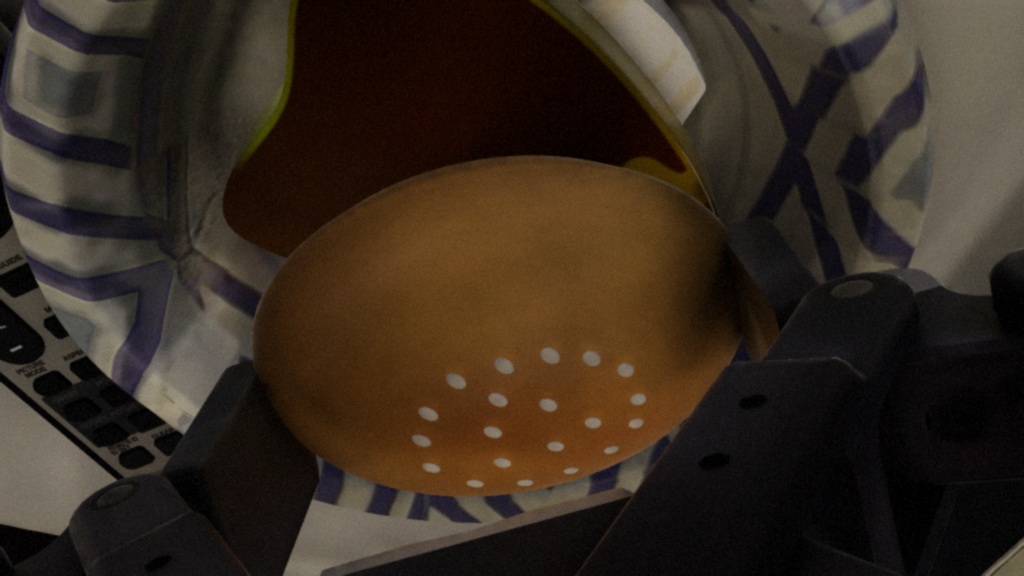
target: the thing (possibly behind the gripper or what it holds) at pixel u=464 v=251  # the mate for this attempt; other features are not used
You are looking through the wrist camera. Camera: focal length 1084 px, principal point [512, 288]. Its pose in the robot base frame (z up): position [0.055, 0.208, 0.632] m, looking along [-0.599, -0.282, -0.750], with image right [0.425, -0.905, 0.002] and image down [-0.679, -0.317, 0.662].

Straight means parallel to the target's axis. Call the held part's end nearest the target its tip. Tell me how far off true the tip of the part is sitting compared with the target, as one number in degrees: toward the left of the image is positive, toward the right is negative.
9°
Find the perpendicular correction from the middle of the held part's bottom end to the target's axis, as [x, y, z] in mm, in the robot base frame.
[-4.4, 4.5, 0.0]
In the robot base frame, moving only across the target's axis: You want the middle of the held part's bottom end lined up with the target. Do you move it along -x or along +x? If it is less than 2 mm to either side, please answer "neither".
-x
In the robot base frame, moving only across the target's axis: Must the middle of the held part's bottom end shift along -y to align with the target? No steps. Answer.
no
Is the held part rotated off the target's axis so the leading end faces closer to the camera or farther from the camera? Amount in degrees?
closer, 9°
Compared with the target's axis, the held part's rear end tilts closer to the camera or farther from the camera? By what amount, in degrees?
farther, 9°
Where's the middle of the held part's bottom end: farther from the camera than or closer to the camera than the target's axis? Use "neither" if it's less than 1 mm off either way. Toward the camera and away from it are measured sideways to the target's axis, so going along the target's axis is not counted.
closer
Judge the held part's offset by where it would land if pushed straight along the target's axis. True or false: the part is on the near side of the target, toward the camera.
True
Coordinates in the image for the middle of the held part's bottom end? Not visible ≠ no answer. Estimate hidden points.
[500, 311]
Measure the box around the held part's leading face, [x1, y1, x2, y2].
[270, 148, 717, 433]
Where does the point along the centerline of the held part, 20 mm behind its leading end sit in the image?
[521, 421]
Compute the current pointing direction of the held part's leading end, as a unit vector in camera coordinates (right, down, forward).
[-0.16, -0.76, 0.63]
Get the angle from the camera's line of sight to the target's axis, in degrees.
40°
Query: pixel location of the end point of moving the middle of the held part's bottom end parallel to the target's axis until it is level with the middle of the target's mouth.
[500, 241]
